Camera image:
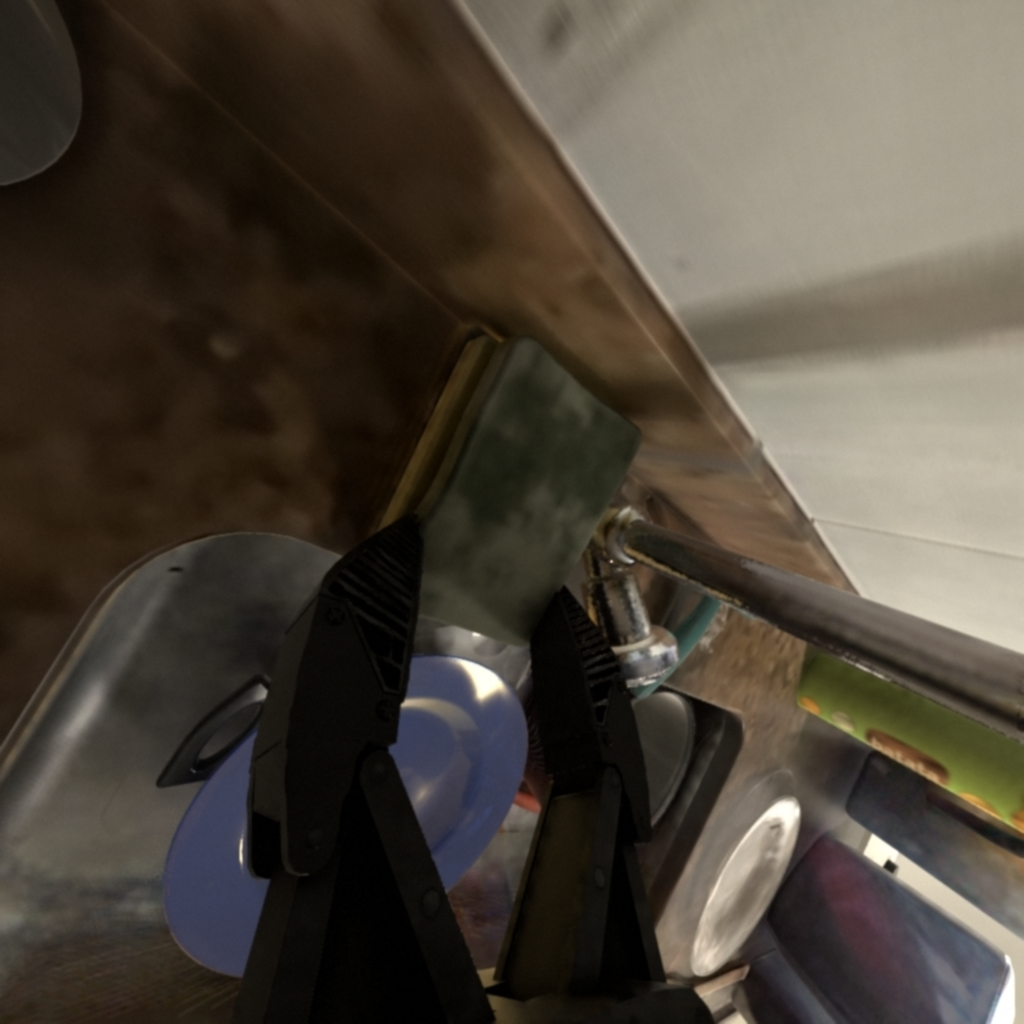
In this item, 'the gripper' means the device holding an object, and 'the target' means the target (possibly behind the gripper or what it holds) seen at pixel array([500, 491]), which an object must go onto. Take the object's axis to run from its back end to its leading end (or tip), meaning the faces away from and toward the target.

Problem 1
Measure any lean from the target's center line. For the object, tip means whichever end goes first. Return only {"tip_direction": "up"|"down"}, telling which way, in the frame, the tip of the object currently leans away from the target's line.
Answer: {"tip_direction": "up"}
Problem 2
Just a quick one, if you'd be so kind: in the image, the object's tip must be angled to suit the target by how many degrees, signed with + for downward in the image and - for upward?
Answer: +6°
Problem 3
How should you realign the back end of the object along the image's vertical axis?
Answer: Tilt it up
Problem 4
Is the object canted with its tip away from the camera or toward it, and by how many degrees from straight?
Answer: Tip away from the camera, 3°
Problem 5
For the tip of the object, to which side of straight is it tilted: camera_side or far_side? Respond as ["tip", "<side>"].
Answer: ["tip", "far_side"]
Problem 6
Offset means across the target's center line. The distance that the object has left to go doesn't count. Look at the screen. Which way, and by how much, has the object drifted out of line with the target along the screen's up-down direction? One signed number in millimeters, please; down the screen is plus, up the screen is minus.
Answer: +2.6 mm
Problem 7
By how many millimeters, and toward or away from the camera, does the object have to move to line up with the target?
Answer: 2.7 mm away from the camera.
